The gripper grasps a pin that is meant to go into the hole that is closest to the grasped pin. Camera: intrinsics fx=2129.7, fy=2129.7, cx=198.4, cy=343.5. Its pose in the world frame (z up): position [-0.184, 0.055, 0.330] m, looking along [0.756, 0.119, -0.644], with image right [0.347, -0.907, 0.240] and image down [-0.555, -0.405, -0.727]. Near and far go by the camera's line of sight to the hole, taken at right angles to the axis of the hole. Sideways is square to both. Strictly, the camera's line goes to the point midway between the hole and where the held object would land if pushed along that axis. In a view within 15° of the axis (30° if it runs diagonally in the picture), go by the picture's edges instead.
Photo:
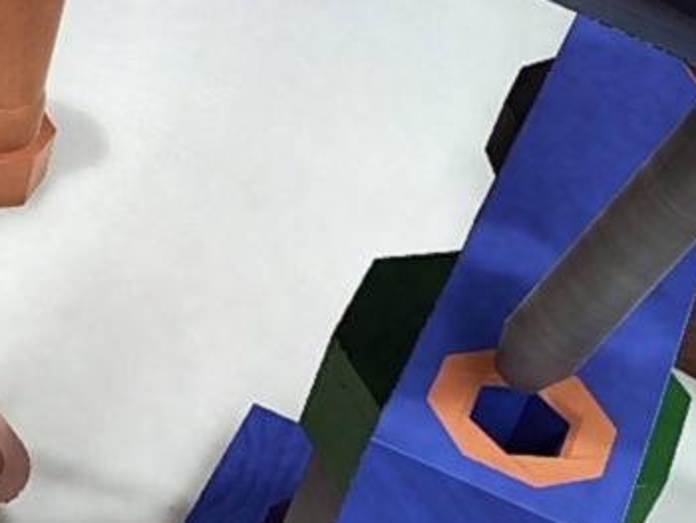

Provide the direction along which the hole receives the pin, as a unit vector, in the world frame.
[0.00, 0.00, -1.00]
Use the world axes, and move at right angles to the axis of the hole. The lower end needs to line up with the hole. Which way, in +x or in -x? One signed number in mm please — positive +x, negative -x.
-1.6
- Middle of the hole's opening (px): (522, 415)
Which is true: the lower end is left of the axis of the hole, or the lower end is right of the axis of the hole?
Left
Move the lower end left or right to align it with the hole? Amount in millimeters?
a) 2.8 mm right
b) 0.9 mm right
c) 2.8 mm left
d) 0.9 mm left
a
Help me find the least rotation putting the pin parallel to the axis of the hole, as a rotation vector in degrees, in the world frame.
[-15, -6, 0]
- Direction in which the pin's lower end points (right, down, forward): [-0.50, 0.65, 0.57]
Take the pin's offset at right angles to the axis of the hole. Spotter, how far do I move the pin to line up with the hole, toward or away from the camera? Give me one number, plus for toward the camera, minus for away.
+1.6 mm
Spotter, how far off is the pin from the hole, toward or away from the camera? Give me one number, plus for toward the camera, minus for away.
-1.6 mm
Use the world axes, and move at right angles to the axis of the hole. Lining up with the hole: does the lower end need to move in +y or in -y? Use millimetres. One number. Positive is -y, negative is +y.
2.8
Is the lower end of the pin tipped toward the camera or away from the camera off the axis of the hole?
Toward
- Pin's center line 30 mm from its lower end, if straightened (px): (607, 176)
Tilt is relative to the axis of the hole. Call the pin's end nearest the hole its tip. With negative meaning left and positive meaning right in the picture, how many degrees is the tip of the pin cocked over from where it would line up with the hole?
-15°
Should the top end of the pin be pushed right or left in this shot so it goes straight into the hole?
Left.
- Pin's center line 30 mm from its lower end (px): (674, 197)
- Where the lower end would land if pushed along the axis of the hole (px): (504, 397)
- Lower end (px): (514, 374)
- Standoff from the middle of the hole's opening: 3.8 mm
